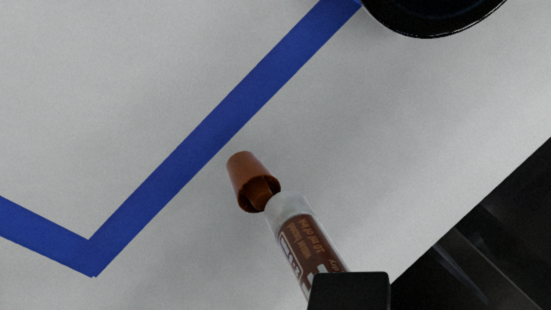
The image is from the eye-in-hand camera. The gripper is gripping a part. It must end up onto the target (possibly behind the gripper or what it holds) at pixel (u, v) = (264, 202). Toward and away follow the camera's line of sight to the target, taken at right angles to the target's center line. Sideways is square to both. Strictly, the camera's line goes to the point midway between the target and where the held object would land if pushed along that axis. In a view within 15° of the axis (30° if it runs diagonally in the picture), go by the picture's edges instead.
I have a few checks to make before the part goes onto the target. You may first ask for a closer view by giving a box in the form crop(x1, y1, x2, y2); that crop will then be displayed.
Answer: crop(230, 150, 330, 250)
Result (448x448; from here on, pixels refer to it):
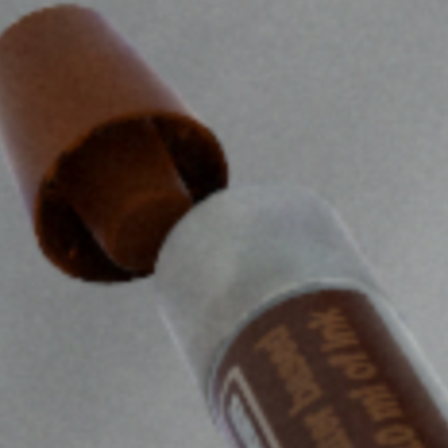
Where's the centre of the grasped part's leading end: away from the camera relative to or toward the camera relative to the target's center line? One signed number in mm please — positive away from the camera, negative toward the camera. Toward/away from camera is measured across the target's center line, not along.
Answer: +6.2
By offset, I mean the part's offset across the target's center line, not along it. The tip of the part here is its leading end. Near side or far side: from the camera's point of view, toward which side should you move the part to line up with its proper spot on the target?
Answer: Near side
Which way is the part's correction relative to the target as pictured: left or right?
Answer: Left
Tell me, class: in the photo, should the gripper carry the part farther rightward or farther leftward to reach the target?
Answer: It should carry it farther leftward.
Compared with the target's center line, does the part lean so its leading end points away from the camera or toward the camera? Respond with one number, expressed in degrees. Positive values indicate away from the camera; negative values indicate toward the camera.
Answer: +6
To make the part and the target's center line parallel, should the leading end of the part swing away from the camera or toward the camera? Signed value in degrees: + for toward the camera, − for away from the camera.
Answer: +6
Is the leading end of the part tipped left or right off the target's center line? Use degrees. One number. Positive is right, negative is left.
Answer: +2
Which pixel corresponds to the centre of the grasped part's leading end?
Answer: (249, 265)
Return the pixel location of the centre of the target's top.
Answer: (154, 235)
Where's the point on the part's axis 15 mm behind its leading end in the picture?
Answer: (304, 363)
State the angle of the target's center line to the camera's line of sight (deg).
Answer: 42°
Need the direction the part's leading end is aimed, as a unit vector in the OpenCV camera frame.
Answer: [-0.29, -0.45, 0.85]
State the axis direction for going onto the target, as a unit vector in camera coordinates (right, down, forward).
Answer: [-0.36, -0.50, 0.79]
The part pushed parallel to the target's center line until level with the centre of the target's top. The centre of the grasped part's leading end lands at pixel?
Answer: (236, 245)
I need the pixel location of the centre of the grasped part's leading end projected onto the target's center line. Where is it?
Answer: (167, 255)
